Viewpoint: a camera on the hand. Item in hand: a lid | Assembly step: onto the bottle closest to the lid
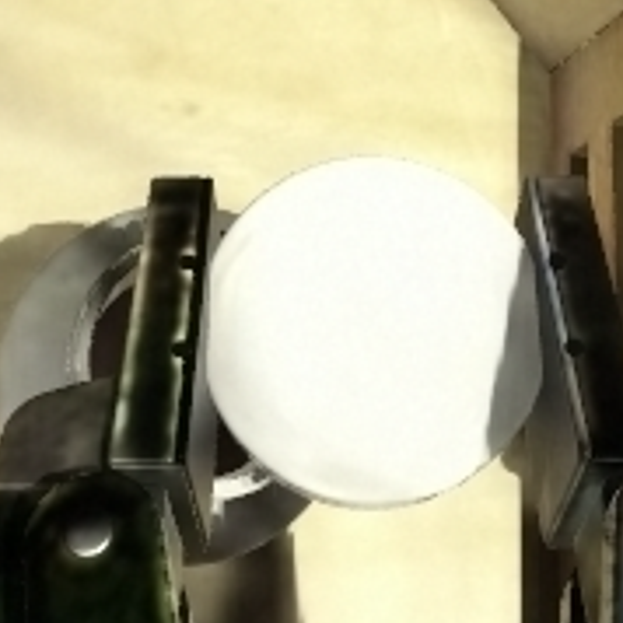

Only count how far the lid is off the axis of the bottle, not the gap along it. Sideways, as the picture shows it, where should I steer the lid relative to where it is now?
Further left
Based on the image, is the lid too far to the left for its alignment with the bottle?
No
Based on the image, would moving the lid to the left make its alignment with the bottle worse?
No
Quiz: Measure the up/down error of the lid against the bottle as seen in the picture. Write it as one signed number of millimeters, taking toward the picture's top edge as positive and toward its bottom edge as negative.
+1.0 mm
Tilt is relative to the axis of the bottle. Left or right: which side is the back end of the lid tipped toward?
Left
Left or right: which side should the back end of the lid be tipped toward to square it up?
Right
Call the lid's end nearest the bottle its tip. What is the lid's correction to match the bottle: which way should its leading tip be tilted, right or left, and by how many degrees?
Left, 15.8 degrees
